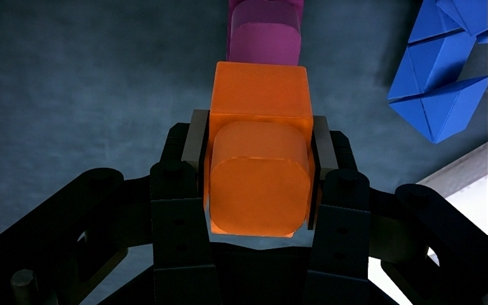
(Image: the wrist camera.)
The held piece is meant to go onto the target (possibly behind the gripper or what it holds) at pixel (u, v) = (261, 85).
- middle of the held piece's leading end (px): (256, 140)
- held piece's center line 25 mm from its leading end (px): (256, 179)
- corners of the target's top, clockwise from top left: (231, 20), (305, 25), (287, 140), (224, 137)
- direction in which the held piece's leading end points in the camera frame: [0.02, -0.55, 0.83]
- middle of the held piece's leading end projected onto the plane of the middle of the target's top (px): (255, 82)
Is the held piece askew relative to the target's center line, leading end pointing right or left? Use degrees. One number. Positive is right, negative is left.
1
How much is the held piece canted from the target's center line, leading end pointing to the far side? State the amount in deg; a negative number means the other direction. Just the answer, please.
9
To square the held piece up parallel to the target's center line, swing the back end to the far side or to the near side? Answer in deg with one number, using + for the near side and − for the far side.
-9
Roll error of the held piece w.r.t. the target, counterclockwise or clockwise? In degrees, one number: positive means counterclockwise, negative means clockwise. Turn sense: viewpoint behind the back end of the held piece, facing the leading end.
1
